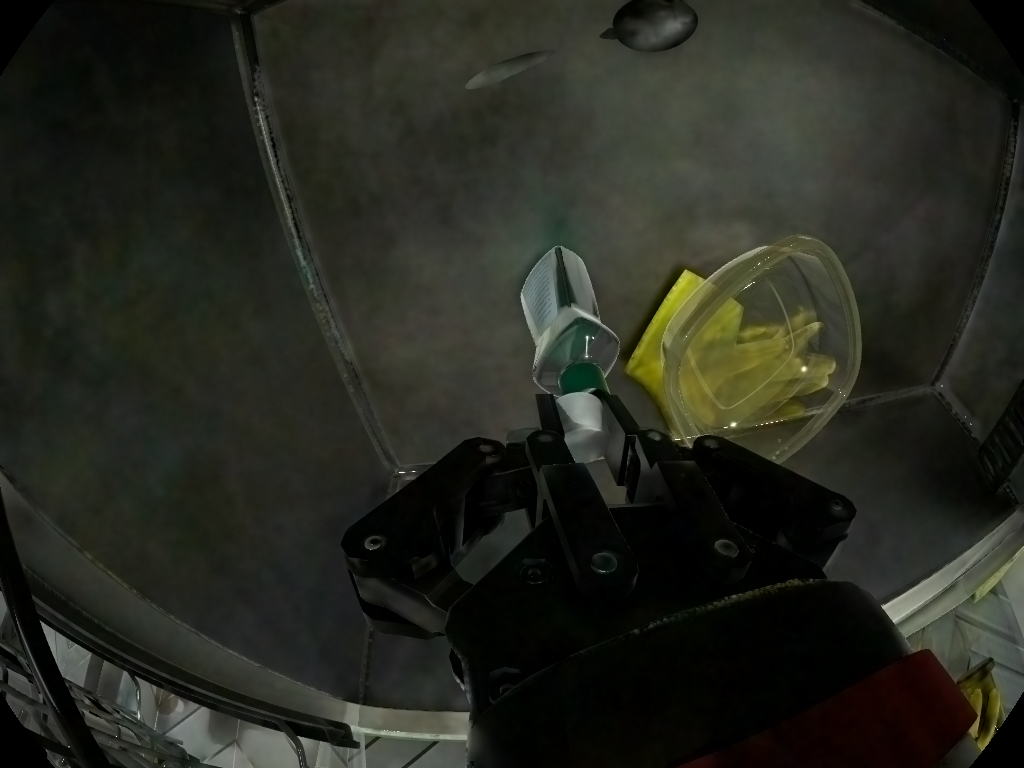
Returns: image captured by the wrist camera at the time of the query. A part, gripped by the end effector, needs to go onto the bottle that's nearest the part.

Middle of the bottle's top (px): (588, 405)
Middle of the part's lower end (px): (575, 411)
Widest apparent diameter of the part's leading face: 56 px
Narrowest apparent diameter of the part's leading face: 37 px
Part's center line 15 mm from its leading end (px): (580, 440)
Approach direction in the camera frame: [-0.05, -0.63, 0.77]
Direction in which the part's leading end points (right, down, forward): [-0.04, -0.69, 0.72]

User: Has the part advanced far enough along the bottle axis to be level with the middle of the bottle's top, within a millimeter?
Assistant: No
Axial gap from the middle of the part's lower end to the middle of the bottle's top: 4 mm
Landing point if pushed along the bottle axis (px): (573, 404)

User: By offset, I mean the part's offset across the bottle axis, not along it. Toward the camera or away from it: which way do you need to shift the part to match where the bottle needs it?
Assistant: Away

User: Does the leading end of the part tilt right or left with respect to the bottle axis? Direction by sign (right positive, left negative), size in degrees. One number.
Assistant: +2

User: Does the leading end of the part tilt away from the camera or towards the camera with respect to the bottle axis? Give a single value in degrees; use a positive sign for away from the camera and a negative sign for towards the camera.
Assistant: -4

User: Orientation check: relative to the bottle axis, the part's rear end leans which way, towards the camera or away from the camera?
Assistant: Away

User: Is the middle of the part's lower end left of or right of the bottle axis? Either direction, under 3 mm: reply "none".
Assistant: Left

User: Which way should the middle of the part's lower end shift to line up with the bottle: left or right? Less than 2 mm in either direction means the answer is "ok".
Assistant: Right
